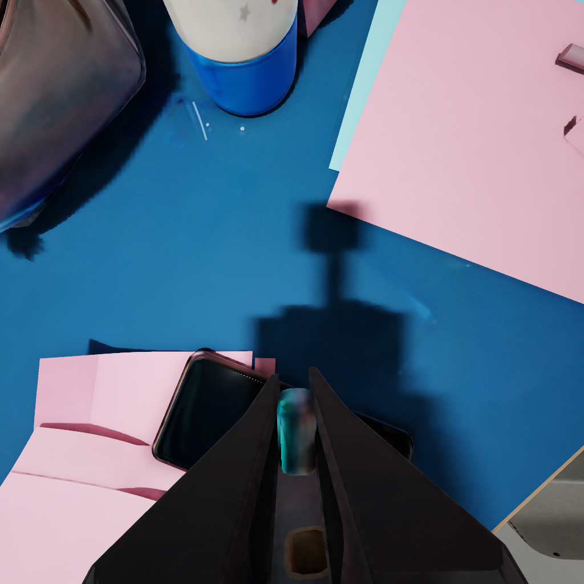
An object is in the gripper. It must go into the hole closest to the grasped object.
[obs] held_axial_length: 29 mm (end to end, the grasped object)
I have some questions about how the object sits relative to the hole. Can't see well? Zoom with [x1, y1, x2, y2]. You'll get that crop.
[210, 294, 500, 584]
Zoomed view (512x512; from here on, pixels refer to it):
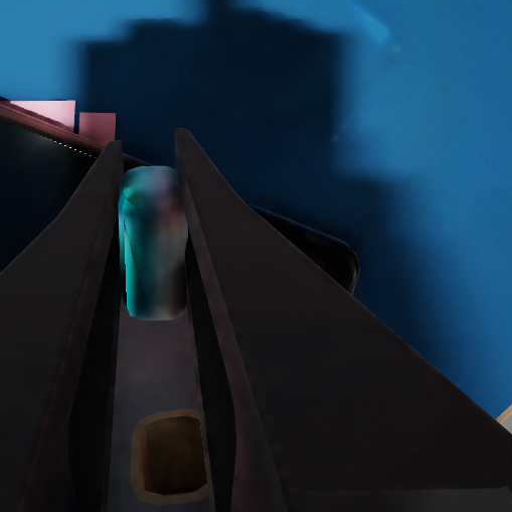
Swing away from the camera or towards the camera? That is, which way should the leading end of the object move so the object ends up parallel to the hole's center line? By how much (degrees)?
towards, 7°
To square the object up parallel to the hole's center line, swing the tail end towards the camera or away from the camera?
away
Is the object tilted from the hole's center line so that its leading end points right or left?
left
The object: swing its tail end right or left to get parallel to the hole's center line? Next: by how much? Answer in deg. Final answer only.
left, 5°
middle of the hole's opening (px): (173,452)
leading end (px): (155,301)
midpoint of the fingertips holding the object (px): (148,154)
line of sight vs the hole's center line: 46°
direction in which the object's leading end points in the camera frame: [0.03, 1.00, 0.08]
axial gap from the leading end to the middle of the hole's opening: 3.20 cm
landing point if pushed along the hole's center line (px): (174,452)
